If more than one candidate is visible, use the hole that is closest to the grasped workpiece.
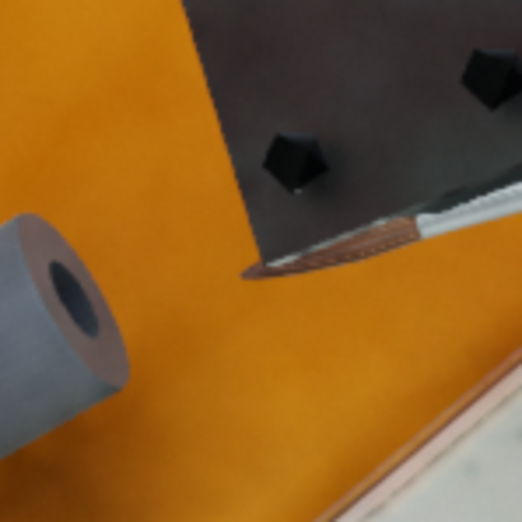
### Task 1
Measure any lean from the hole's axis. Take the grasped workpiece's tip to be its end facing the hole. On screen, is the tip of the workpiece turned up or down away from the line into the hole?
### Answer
up

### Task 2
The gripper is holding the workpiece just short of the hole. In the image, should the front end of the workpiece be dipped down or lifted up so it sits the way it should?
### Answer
down

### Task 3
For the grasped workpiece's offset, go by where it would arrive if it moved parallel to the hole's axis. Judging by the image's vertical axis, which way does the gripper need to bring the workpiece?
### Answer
Up
